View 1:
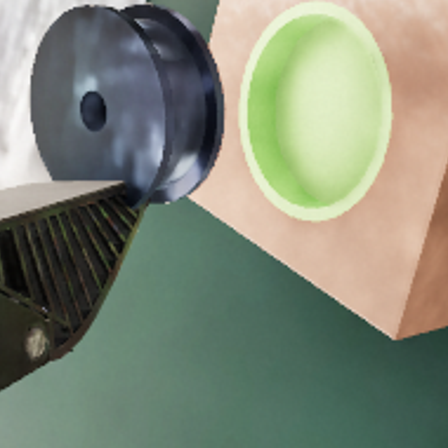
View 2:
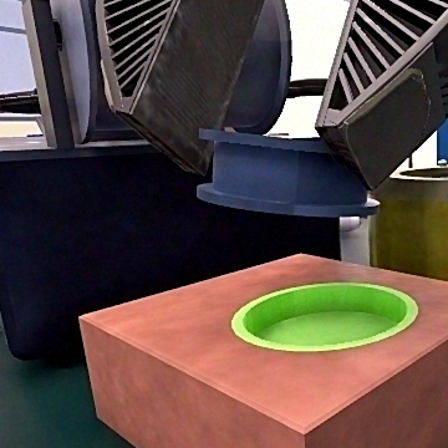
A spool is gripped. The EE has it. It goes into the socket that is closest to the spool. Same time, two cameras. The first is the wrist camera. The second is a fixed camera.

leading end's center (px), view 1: [154, 103]
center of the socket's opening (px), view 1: [310, 110]
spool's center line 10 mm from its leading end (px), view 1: [112, 108]
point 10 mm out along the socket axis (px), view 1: [275, 110]
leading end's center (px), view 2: [291, 202]
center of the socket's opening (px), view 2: [326, 310]
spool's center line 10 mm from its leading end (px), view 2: [294, 158]
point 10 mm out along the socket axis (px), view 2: [324, 275]
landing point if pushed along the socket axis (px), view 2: [301, 328]
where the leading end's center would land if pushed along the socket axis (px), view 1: [273, 105]
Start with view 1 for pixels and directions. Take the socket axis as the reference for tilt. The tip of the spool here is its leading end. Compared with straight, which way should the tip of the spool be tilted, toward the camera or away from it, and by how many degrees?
Toward the camera, 5°
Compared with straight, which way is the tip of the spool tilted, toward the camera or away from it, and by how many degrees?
Away from the camera, 5°
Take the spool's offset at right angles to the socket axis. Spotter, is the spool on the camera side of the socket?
No
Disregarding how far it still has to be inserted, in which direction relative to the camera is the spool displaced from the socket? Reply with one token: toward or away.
away
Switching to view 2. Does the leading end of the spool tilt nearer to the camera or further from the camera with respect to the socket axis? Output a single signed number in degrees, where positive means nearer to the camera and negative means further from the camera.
+1
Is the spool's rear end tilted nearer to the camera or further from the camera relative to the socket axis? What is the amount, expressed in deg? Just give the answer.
1° further
